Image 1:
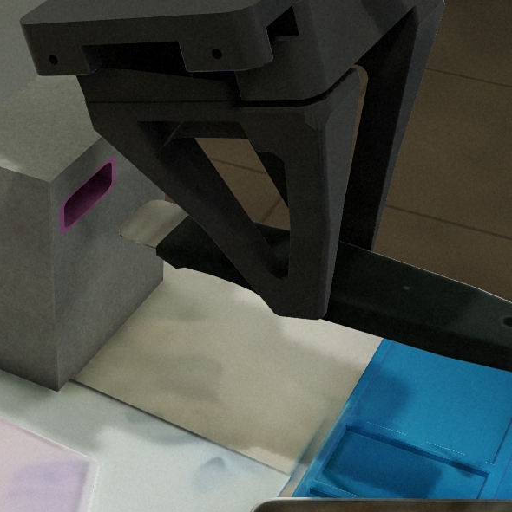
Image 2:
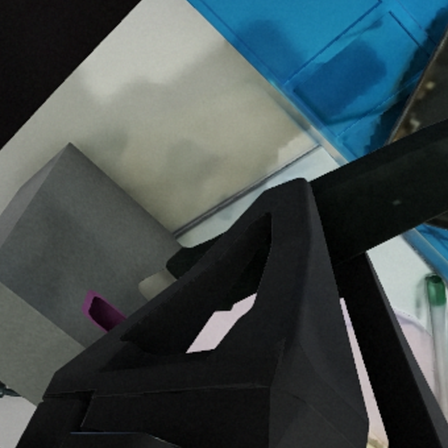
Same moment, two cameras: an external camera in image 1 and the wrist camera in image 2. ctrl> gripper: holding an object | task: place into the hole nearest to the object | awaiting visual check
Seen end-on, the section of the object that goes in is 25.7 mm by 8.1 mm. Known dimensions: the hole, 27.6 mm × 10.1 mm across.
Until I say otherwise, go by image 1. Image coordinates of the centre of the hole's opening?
[88, 194]
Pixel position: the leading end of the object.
[132, 215]
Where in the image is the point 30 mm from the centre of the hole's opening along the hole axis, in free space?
[177, 222]
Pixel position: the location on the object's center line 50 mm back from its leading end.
[281, 264]
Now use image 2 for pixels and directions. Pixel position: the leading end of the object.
[153, 304]
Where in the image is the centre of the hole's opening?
[120, 327]
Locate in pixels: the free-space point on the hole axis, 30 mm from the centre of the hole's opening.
[182, 288]
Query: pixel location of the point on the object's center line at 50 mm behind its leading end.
[277, 245]
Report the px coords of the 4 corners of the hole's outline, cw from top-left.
[95, 293], [151, 339], [146, 362], [87, 315]
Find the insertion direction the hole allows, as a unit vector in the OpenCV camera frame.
[-0.71, 0.57, 0.42]
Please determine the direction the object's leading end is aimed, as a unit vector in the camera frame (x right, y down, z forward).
[-0.75, 0.48, 0.44]
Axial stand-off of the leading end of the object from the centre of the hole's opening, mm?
15.3 mm
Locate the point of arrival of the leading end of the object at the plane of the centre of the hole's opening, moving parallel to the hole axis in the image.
[123, 324]
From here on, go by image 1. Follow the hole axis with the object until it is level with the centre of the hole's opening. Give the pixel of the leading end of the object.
[87, 200]
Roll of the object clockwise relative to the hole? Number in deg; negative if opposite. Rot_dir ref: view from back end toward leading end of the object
-2
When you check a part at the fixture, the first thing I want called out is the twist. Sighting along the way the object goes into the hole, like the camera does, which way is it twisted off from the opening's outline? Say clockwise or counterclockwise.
counterclockwise
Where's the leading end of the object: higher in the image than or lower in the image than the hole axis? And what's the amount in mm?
Lower, 1.9 mm
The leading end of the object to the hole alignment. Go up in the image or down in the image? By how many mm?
Up, 1.9 mm
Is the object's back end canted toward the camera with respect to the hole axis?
Yes
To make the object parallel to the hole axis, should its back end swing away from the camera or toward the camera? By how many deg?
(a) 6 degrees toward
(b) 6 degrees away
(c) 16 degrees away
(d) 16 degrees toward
b
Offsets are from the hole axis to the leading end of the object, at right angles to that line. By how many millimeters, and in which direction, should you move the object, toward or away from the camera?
0.8 mm toward the camera
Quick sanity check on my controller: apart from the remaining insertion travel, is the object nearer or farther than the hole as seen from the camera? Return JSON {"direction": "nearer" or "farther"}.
{"direction": "farther"}
